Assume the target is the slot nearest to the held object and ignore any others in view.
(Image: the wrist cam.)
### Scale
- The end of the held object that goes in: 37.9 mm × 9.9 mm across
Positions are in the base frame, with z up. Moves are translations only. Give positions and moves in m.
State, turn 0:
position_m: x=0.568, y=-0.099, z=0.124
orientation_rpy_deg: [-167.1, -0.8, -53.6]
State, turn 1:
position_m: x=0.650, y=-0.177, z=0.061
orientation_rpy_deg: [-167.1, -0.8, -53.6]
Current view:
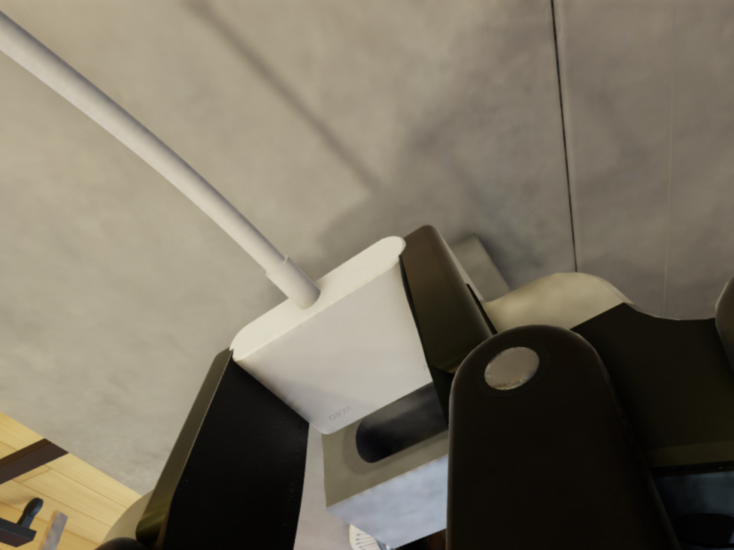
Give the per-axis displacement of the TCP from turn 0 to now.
x=0.082, y=-0.078, z=-0.063
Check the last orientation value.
[-167.1, -0.8, -53.6]
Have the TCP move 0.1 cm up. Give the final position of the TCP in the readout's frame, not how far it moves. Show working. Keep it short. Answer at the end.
Now at x=0.650, y=-0.177, z=0.061
Move by x=0.000, y=0.000, z=0.001
x: 0.650 + 0.000 = 0.650
y: -0.177 + 0.000 = -0.177
z: 0.061 + 0.001 = 0.062
=> x=0.650, y=-0.177, z=0.062
